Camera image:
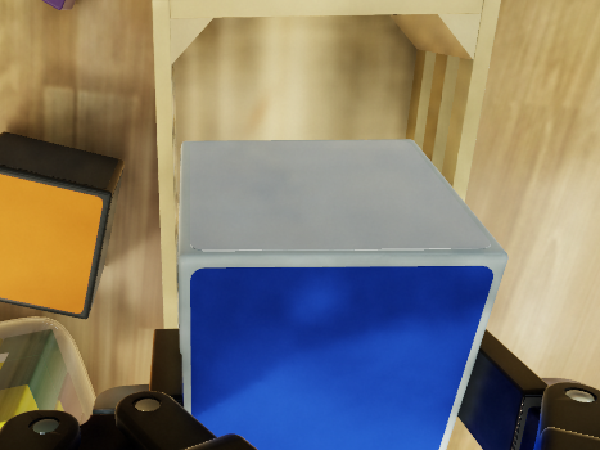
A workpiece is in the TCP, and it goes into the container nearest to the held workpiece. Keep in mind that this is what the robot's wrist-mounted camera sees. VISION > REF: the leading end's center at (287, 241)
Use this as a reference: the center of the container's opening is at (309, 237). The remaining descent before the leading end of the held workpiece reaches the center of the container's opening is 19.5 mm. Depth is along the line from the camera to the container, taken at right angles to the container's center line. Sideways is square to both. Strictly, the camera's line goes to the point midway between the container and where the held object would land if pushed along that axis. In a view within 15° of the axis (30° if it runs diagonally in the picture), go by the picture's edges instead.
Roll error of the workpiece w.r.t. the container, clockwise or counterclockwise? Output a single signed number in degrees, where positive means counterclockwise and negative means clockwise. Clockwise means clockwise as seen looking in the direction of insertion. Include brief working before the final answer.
Across its leading end, its midline runs from (182, 241) to (393, 240)
Matched to the container, that would run from (182, 242) to (393, 239)
So it's rolled about 0°
=> 0
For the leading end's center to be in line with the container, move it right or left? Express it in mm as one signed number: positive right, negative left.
7.4
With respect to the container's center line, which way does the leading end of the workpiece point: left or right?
Right
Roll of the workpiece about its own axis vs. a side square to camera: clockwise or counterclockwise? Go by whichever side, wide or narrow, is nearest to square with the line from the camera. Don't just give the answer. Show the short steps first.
Across its leading end, its midline runs from (182, 241) to (393, 240)
Square to the camera, that would run from (187, 269) to (394, 211)
So it's rolled about 18° clockwise
=> Clockwise
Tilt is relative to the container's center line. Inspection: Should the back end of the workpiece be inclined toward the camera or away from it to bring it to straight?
The back end should be inclined 8° toward the camera.
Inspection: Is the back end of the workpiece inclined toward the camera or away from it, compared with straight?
The back end is inclined 8° away from the camera.
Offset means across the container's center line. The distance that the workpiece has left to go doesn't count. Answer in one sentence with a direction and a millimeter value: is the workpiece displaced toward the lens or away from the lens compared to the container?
It is displaced 10.0 mm toward the lens.
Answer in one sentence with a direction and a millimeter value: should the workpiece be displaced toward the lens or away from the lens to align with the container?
It should be displaced 10.0 mm away from the lens.
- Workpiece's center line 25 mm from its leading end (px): (298, 281)
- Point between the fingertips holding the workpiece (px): (309, 347)
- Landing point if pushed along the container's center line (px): (280, 223)
